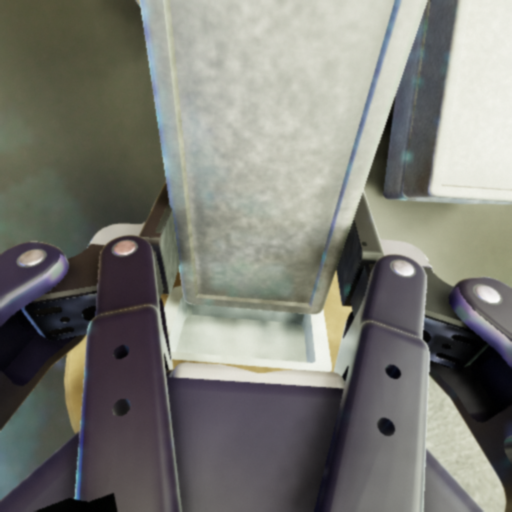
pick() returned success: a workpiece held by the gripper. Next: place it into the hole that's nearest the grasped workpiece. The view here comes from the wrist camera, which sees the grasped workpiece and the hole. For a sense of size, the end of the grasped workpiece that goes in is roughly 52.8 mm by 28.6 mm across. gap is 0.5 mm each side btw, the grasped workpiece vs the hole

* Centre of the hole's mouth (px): (243, 323)
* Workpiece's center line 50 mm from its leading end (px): (264, 174)
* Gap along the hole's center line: 0.0075 m
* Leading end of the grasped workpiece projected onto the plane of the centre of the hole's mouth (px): (253, 296)
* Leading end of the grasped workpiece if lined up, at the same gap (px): (244, 311)
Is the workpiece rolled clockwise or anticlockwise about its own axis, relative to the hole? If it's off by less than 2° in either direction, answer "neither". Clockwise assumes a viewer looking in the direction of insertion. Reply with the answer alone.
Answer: neither
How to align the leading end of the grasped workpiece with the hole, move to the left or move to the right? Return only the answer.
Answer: Left
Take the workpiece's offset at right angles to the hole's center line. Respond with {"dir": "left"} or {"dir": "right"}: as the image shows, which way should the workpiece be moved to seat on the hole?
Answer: {"dir": "left"}
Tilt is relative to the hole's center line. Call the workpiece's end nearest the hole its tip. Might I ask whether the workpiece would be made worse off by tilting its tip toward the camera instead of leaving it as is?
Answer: No
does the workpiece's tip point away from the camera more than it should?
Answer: yes
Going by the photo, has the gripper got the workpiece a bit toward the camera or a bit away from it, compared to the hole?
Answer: A bit away from the camera, 15.0 mm.
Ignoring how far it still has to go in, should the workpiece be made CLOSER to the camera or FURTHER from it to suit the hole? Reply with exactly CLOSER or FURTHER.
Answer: CLOSER
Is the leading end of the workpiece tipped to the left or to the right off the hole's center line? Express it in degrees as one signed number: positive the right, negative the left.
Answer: 0
